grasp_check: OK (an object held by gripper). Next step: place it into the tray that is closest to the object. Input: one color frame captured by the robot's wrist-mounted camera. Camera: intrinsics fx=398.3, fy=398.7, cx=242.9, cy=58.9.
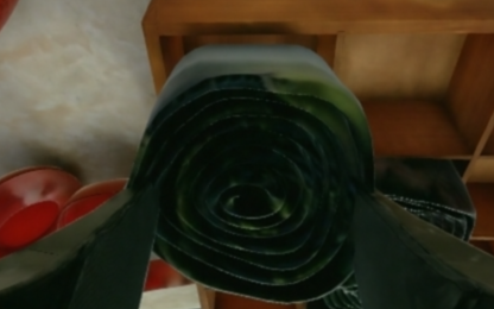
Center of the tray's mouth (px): (249, 101)
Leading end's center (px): (251, 123)
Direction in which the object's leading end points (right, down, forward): [0.03, -0.26, 0.97]
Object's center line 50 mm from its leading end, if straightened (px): (250, 220)
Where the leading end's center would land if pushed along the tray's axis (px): (252, 100)
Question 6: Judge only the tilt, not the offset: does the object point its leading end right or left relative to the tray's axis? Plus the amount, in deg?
Right, 0.5 deg
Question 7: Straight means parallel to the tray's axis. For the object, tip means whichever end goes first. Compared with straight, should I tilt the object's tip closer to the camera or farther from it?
Closer to the camera.
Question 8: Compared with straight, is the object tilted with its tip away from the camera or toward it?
It's tilted with its tip away from the camera.
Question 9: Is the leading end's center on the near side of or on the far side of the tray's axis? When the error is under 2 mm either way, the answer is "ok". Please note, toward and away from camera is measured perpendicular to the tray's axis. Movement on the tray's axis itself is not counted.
ok
